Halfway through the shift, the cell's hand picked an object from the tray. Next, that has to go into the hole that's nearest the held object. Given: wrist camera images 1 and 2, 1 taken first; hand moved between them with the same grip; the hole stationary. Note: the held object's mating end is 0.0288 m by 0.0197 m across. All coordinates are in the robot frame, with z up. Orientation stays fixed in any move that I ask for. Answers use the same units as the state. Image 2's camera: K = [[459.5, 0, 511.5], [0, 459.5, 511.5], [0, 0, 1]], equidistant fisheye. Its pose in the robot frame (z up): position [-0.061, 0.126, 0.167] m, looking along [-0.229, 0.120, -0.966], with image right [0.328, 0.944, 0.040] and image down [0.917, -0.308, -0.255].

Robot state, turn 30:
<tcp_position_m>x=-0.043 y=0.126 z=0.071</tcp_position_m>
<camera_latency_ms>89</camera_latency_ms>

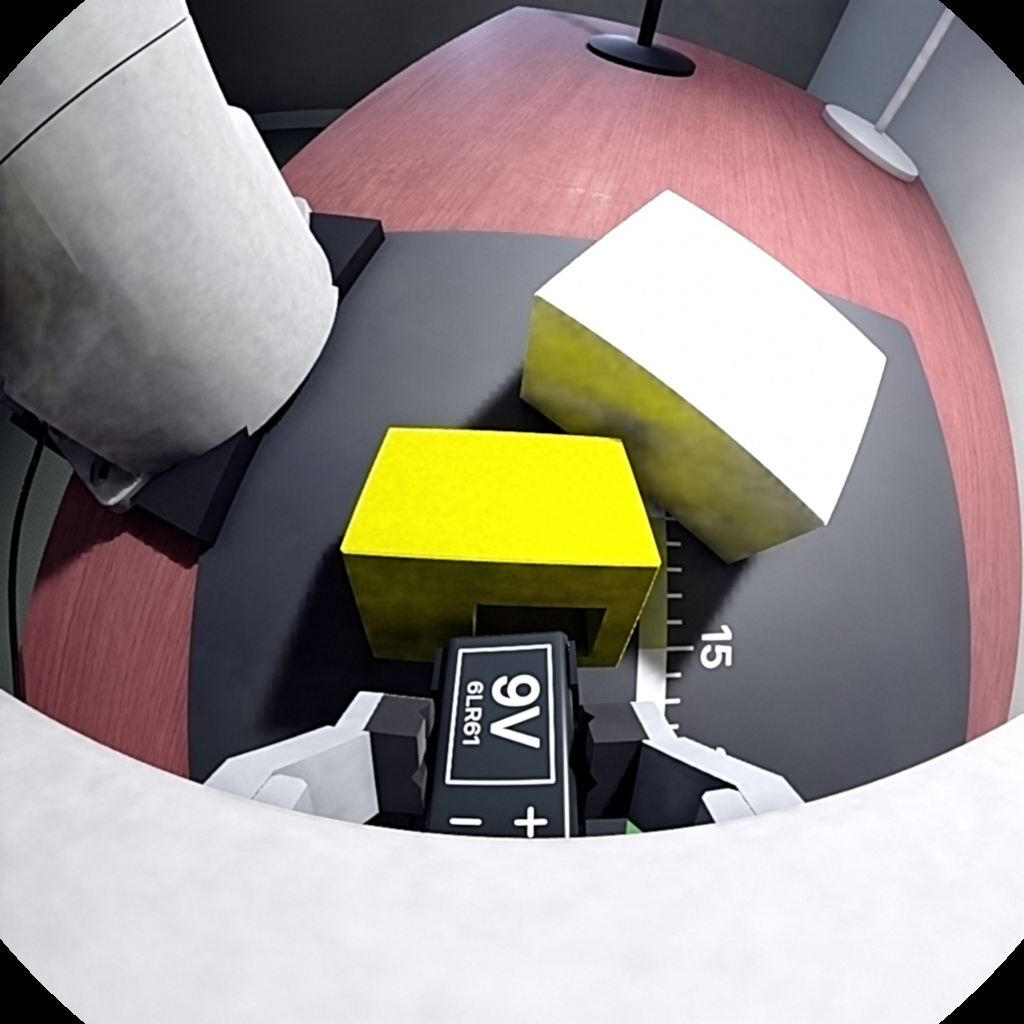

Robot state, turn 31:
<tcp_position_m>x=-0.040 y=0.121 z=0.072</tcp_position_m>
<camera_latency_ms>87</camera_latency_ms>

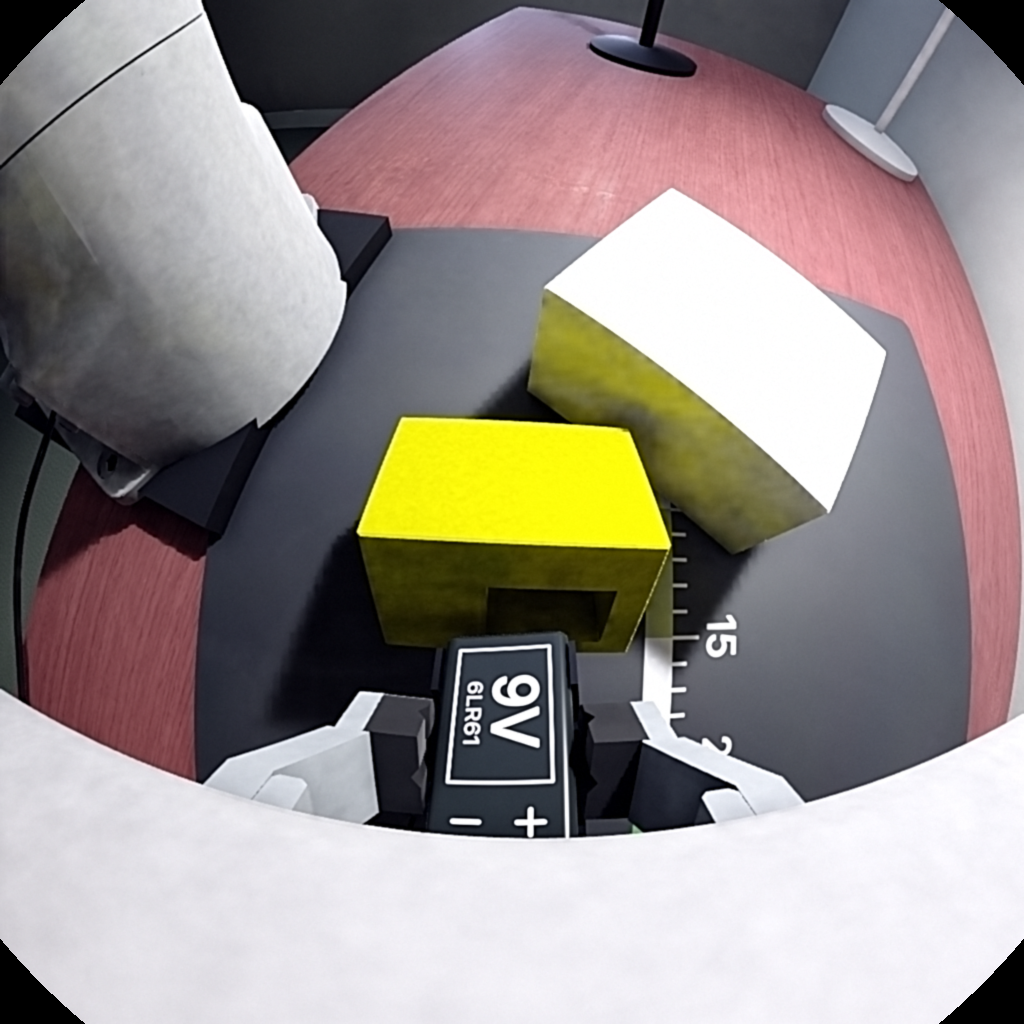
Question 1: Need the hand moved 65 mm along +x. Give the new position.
x=0.025 y=0.121 z=0.072
